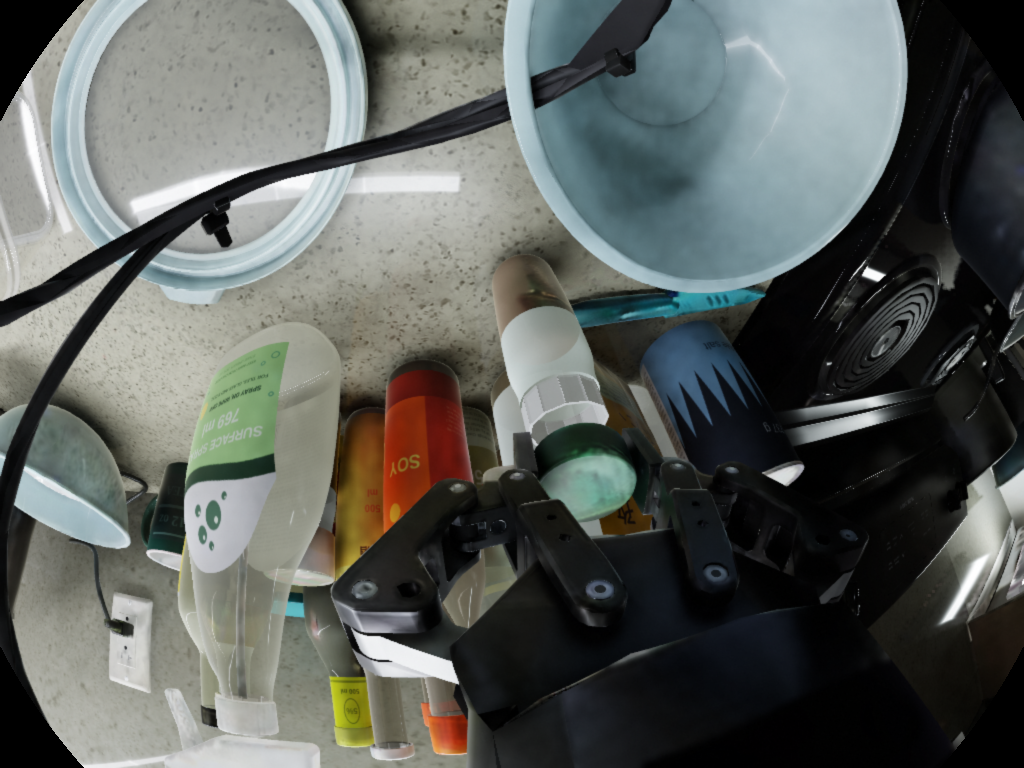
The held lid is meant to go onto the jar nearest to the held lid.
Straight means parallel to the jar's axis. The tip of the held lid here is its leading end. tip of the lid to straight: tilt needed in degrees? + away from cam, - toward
-20°

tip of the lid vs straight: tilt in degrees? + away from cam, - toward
+20°

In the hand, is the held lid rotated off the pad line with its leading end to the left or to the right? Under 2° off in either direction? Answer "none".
none

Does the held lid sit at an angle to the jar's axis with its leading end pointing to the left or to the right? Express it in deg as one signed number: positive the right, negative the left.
3

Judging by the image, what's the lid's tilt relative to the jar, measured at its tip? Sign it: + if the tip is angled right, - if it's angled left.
3°

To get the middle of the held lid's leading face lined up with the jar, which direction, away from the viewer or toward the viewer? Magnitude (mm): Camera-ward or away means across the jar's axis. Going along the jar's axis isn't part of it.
toward, 3.8 mm

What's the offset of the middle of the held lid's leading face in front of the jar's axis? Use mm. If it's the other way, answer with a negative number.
-3.8

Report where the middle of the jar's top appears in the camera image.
(568, 426)

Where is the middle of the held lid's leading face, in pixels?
(579, 461)

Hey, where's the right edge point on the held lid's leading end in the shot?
(627, 447)

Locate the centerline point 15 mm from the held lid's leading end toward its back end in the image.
(585, 487)

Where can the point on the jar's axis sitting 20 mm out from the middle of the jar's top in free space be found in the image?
(580, 467)

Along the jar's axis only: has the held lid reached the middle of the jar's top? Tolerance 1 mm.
no

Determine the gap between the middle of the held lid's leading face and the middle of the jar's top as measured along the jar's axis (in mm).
15.2 mm

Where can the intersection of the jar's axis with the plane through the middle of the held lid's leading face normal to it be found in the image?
(577, 457)

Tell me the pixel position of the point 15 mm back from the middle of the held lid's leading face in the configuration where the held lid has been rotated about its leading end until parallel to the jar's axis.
(589, 493)

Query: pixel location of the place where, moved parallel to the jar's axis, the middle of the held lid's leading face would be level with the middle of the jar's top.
(570, 430)

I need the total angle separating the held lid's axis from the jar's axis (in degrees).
20°
